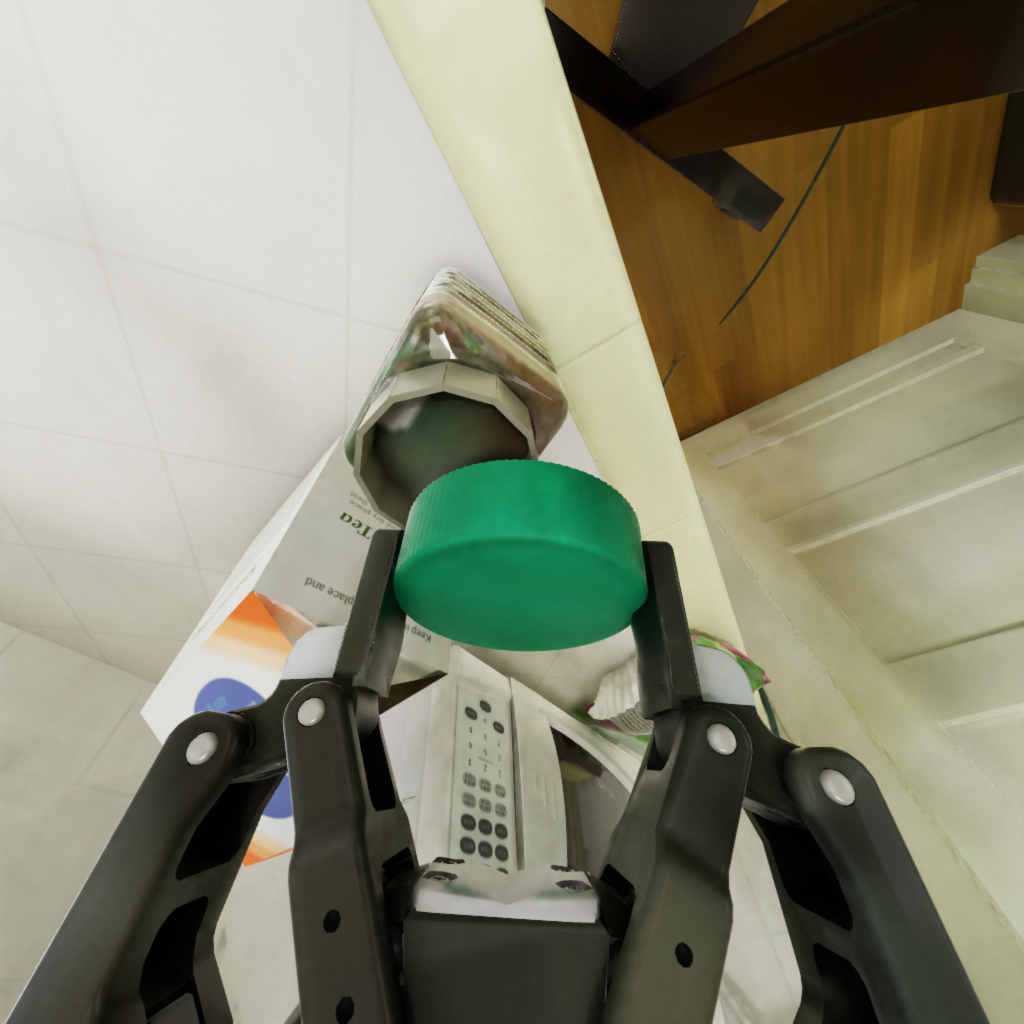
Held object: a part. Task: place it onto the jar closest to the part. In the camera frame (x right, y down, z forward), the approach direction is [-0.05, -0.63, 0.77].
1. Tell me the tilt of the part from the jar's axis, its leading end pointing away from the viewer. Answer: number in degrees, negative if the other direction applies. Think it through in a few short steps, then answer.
Leading end at [522, 541]
20 mm back along its center line: [519, 603]
If it were straight, that would be at [528, 594]
The difference has a component of 10.4 px away from the viewer
At about 2.46 px/mm, that's 10.4 / 2.46 = 4.2 mm
Its rear end leans asin(4.2 / 20) = 12° that way, so its leading end points toward the viewer
So: -12

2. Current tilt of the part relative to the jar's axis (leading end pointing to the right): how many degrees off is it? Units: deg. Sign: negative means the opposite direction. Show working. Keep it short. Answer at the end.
Leading end at [522, 541]
20 mm back along its center line: [519, 603]
If it were straight, that would be at [528, 594]
The difference has a component of 7.7 px to the left
At about 3.83 px/mm, that's 7.7 / 3.83 = 2.0 mm
Its rear end leans asin(2.0 / 20) = 6° that way, so its leading end points to the right
So: 6

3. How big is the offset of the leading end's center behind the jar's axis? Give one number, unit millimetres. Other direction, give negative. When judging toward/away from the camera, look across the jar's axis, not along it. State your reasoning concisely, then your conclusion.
Leading end at [522, 541], jar at [449, 475]
Gap along the axis ≈ 22.0 mm
Pushed straight on, it lands at [517, 496]
Its miss has a component of 20.5 px away from the viewer
Scale that way ≈ 2.47 px/mm
Offset = 20.5 / 2.47 = 8.3 mm
So: 8.3
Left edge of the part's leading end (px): [409, 531]
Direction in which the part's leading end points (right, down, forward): [0.06, -0.78, 0.63]
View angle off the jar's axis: 34°
